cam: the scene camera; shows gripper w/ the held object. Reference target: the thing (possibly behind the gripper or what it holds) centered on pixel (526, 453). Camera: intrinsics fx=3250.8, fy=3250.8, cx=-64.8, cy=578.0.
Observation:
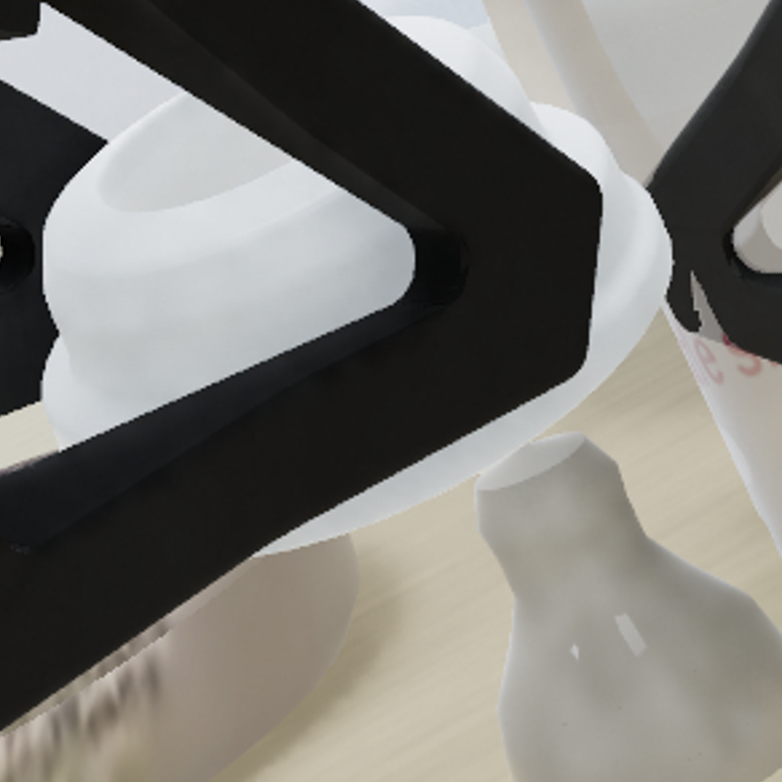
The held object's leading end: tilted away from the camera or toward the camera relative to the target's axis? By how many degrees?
12° away
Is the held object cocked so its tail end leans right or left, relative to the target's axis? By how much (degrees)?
0°
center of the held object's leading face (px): (366, 372)
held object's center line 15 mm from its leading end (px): (290, 215)
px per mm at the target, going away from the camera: 3.2
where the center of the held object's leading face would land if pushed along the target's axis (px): (427, 496)
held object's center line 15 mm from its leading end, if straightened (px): (285, 206)
